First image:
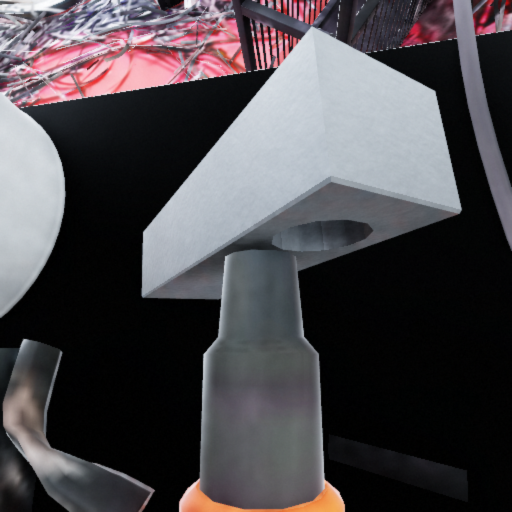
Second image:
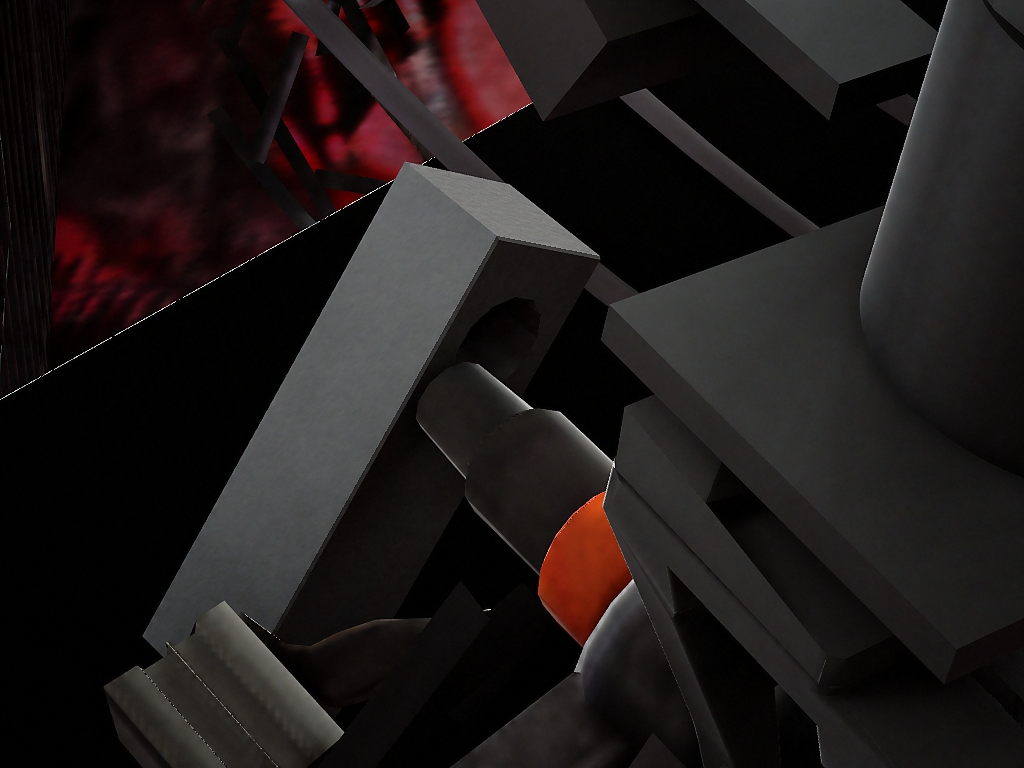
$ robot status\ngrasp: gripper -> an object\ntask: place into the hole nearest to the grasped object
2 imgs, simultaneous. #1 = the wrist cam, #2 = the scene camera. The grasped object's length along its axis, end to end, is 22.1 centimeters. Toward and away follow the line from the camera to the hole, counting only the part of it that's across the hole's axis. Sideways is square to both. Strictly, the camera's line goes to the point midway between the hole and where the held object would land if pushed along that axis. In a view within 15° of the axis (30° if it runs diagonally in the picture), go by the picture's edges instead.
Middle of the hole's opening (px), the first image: (321, 237)
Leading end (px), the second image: (450, 396)
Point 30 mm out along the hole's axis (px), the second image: (618, 447)
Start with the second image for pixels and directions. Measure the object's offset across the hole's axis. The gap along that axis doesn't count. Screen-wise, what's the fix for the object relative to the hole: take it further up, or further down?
Take it further up on the screen.
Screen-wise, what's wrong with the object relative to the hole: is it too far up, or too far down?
It's too far down on the screen.
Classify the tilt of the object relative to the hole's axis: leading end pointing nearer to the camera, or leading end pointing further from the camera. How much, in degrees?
1.7 deg further
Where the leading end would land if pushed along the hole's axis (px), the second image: (441, 388)
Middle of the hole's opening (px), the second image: (497, 345)
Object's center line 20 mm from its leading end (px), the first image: (261, 365)
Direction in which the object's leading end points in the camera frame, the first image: [0.00, -0.97, 0.25]
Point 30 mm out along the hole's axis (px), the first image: (340, 409)
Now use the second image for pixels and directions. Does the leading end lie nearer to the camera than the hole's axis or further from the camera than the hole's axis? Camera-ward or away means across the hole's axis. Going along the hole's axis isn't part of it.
Nearer
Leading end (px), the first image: (260, 258)
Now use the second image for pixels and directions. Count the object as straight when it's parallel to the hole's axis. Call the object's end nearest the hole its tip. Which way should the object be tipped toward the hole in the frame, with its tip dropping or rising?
dropping
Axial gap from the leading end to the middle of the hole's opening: 2 mm
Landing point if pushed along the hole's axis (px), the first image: (259, 247)
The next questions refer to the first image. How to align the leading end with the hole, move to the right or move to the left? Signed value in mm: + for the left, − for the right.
-12
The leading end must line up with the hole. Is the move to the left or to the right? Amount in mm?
12 mm right
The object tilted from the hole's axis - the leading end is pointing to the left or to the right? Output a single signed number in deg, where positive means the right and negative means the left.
3.4
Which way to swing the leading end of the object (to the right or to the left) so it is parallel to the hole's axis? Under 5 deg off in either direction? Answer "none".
none
